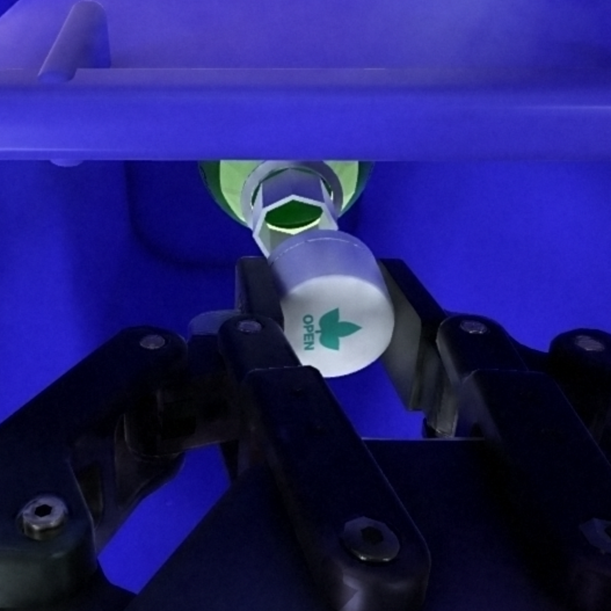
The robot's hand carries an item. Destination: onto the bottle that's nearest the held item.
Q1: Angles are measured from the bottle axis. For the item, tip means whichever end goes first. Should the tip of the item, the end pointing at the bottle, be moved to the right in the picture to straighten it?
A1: Yes
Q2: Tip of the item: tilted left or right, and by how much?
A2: Left by 3°
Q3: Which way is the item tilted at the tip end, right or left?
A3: Left
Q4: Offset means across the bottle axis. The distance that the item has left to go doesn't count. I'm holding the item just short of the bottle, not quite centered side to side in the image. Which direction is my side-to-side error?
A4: Rightward.
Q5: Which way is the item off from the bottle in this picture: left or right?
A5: right
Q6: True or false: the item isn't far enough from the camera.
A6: True
